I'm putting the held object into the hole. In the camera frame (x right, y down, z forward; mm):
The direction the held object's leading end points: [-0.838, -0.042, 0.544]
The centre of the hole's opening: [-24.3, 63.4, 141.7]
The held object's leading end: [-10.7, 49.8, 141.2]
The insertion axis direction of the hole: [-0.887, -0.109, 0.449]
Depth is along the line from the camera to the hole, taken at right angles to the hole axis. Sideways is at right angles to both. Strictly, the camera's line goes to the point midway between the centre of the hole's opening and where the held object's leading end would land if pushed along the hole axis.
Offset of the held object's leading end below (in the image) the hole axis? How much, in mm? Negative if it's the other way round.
-15.7

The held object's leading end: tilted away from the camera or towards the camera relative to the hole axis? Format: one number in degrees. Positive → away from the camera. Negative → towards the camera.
7

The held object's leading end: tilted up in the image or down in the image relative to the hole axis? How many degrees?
0°
